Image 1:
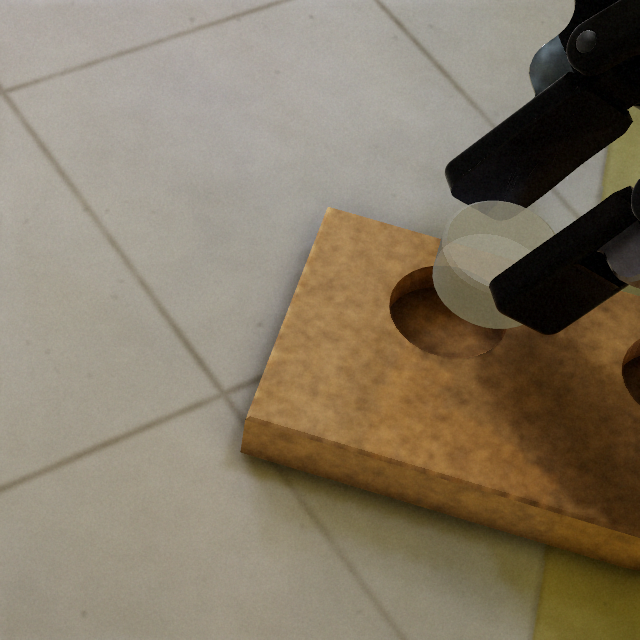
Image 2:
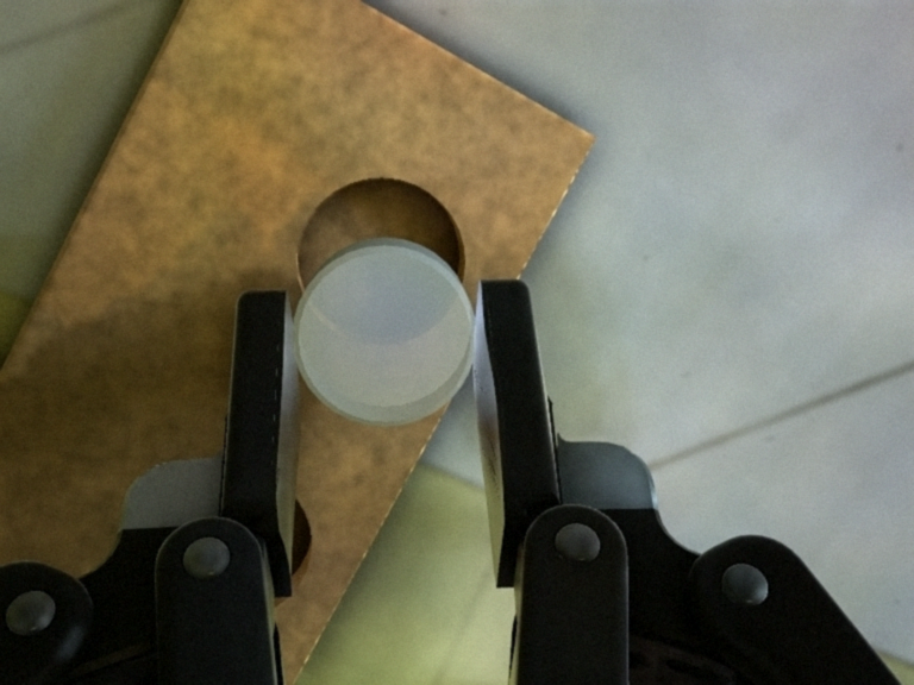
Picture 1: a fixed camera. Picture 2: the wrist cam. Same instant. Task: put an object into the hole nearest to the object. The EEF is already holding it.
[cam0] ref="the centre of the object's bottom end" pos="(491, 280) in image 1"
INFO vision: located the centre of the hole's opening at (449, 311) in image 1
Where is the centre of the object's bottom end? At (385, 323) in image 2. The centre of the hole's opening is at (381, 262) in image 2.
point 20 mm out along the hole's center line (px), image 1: (464, 252)
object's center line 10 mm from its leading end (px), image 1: (500, 253)
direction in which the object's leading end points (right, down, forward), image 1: [-0.12, 0.59, 0.80]
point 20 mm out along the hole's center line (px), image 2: (389, 280)
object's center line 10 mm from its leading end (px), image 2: (385, 334)
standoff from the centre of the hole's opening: 10 mm
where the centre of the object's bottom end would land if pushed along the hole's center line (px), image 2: (382, 312)
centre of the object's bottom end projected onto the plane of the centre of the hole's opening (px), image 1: (483, 307)
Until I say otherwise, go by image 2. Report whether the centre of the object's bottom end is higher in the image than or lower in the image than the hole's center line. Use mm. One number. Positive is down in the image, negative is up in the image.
8
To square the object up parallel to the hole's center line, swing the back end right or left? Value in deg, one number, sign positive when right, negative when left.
3.6
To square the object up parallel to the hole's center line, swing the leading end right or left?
left
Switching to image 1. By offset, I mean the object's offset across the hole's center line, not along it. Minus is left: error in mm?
7 mm
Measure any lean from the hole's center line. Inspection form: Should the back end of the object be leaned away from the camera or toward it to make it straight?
The back end should be leaned 3.5° away from the camera.
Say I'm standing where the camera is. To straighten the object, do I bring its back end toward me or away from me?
Away
